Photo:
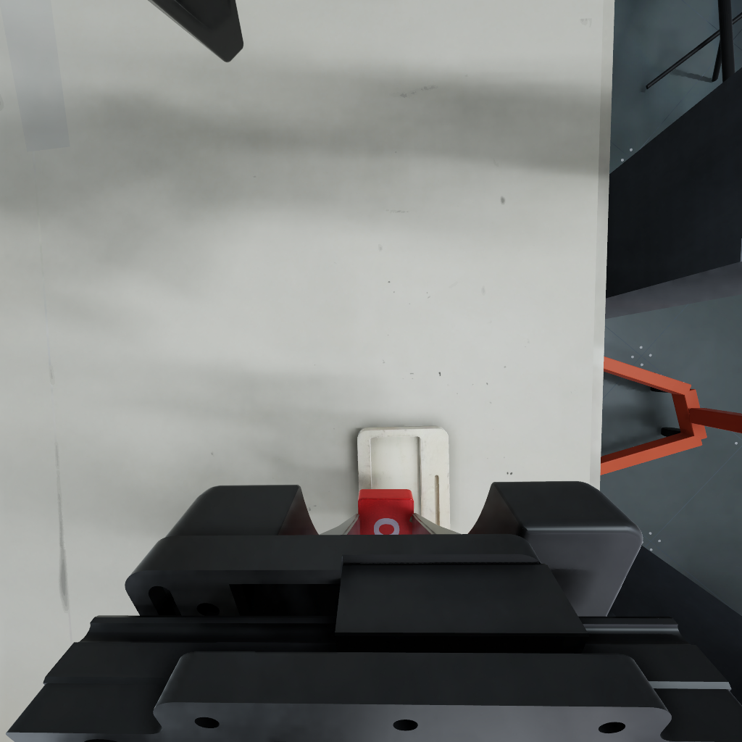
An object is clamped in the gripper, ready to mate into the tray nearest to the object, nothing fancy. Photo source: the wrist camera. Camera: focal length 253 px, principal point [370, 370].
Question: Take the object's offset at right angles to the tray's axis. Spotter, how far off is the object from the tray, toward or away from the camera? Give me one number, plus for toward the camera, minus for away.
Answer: -5.2 mm

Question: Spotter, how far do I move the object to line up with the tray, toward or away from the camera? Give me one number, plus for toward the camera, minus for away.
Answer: +5.2 mm

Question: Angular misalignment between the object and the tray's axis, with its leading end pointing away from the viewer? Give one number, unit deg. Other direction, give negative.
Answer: -4

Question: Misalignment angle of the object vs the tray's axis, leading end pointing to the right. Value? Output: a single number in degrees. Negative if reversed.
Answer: 0

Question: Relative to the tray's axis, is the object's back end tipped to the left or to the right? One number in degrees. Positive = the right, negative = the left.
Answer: 0

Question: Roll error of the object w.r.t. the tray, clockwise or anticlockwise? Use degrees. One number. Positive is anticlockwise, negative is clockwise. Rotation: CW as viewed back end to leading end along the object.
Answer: -1

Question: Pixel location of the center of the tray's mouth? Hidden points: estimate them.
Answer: [396, 487]

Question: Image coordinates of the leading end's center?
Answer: [385, 513]

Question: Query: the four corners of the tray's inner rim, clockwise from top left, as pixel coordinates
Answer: [369, 437], [420, 436], [423, 536], [372, 536]

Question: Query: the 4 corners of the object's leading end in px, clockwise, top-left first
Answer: [358, 488], [411, 488], [411, 538], [359, 537]

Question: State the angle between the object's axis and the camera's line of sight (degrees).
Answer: 36

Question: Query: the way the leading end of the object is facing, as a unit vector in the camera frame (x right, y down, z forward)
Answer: [0.02, -0.12, 0.99]

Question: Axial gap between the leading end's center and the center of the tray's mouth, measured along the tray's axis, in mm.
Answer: 20.5 mm

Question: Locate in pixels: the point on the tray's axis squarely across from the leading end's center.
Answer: [398, 504]

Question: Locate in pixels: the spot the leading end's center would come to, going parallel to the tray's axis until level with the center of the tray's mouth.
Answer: [384, 495]

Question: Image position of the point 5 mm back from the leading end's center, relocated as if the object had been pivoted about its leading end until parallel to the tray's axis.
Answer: [385, 518]

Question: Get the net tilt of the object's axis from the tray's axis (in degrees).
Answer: 4
